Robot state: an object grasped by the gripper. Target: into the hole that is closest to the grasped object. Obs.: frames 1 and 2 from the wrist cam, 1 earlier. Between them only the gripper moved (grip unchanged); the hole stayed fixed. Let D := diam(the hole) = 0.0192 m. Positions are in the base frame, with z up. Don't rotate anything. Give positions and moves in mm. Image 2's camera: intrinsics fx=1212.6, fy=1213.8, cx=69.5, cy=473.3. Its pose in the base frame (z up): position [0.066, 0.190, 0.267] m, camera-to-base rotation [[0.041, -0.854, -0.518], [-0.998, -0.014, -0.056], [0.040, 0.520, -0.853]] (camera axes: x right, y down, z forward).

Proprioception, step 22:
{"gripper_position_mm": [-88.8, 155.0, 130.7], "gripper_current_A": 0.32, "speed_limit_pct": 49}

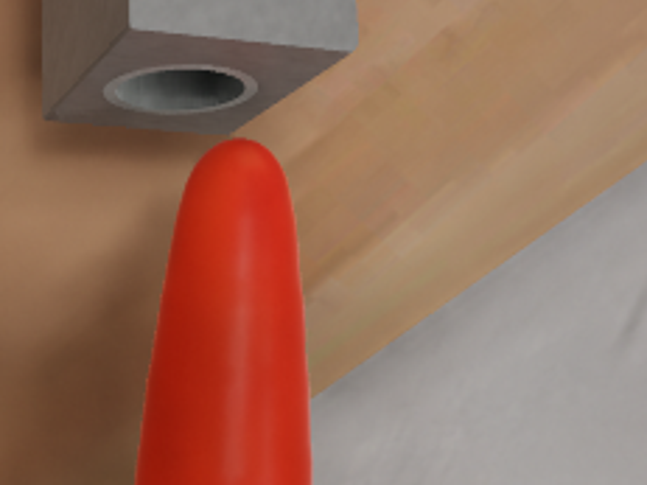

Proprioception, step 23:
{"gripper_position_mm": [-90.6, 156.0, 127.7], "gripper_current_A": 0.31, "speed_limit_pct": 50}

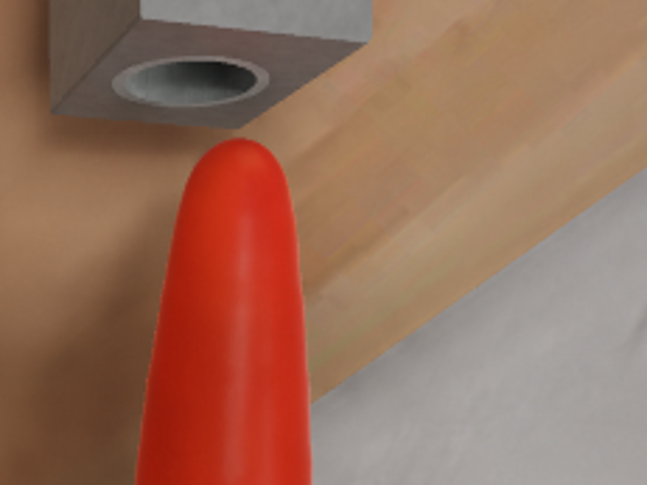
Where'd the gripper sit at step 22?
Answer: [-88.8, 155.0, 130.7]

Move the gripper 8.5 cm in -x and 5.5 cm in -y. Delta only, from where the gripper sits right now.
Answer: [-85.0, -55.0, 0.0]
